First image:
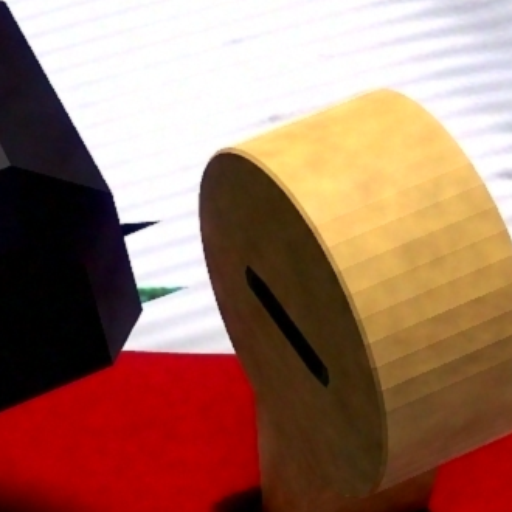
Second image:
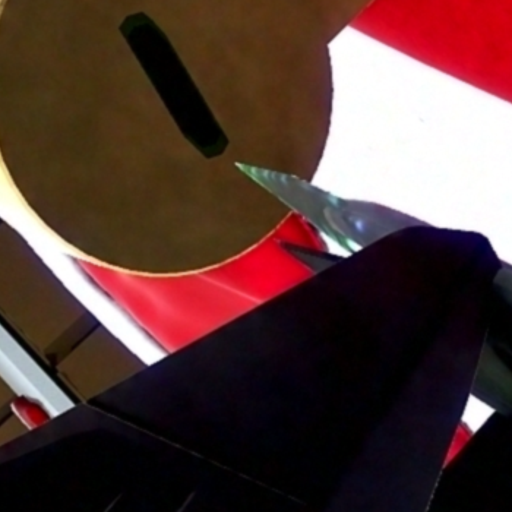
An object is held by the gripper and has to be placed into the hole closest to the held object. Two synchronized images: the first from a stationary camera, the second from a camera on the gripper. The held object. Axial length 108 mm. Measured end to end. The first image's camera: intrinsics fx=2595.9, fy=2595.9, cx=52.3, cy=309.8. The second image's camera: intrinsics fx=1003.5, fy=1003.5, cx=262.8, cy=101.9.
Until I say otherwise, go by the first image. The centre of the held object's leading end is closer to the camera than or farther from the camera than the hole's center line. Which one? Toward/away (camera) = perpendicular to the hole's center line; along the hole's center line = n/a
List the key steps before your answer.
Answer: The first image: leading end at (178, 252), hole at (286, 325)
The second image: leading end at (253, 201), hole at (175, 86)
Let g be the gap along the axis, d the offset away from the first image's camera, and s the offset downward in the first image
s ≈ -16.5 mm
In the first image it looks 10.9 mm out along the axis: 0.94 g + 0.33 d + 0.01 s = 10.9
In the second image it looks 9.8 mm out along the axis: 0.4 g + 0.91 d + 0.13 s = 9.8
Solving: g = 8.5 mm, d = 9.4 mm
=> farther

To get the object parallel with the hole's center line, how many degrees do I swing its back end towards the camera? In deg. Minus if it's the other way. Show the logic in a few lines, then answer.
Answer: If it were straight, the object would be seen about 72° from end-on
It's seen about 70° from end-on
Its back end leans 72 - 70 = 2° closer to the camera, so its leading end points farther from the camera
=> -2

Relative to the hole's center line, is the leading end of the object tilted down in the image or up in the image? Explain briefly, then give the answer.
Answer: Leading end at (178, 252)
10 mm back along its center line: (117, 264)
If it were straight, that would be at (120, 276)
The difference has a component of 11.4 px up in the image
At about 6.54 px/mm, that's 11.4 / 6.54 = 1.7 mm
Its back end leans asin(1.7 / 10) = 10° that way, so its leading end points down in the image
=> down

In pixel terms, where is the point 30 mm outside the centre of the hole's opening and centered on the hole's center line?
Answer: (109, 399)

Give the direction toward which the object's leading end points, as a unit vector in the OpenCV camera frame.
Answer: [0.94, -0.19, 0.29]

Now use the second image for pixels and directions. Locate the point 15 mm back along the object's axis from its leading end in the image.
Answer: (301, 227)

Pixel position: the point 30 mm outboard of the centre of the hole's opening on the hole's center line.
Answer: (272, 77)

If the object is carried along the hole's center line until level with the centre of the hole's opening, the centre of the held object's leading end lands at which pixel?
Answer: (228, 197)

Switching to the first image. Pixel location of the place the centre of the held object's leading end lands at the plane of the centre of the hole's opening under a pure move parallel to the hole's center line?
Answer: (226, 233)

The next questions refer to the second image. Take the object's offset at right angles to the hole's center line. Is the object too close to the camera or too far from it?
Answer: Too far

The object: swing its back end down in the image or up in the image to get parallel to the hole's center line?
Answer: up

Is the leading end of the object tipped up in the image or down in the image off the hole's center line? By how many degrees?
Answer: 10° up
